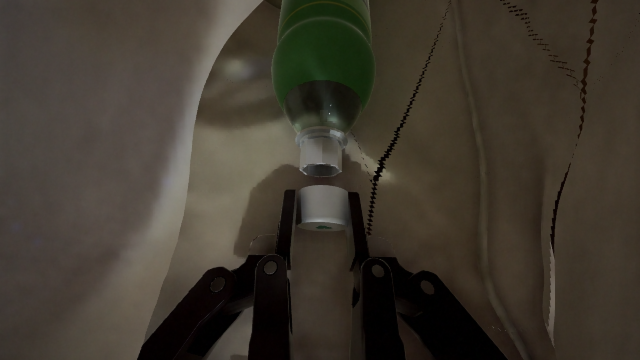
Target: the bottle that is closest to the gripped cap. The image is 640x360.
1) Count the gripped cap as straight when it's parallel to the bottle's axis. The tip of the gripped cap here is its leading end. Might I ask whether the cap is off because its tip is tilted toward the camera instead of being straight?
No

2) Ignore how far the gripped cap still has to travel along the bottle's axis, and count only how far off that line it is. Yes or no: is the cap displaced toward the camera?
No

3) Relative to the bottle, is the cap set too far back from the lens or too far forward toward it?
Too far back from the lens, 5 mm.

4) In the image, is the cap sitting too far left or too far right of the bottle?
Right
